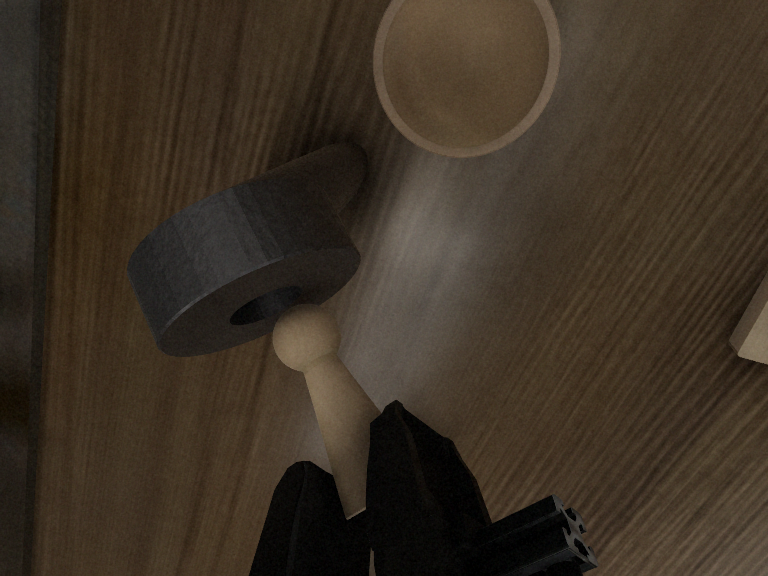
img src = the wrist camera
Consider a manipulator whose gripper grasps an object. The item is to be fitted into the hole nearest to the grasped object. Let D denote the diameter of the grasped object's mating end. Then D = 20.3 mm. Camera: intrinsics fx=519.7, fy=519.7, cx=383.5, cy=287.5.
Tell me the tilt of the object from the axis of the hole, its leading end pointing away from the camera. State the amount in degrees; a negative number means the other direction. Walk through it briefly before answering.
If it were straight, the object would be seen about 75° from end-on
It's seen about 68° from end-on
Its back end leans 75 - 68 = 7° closer to the camera, so its leading end points farther from the camera
So: 7
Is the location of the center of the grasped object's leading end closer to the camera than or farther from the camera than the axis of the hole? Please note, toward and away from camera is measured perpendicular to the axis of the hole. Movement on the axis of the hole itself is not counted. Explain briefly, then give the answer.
Leading end at (292, 309), hole at (266, 306)
Gap along the axis ≈ 3.0 mm
Pushed straight in, it lands at (288, 301)
Its miss has a component of 5.0 px farther from the camera
Scale that way ≈ 0.95 px/mm
Offset = 5.0 / 0.95 = 5.3 mm
So: farther
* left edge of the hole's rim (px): (230, 323)
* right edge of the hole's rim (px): (302, 289)
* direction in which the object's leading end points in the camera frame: [-0.48, -0.81, 0.33]
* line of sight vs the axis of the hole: 73°
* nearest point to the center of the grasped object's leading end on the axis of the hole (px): (271, 314)
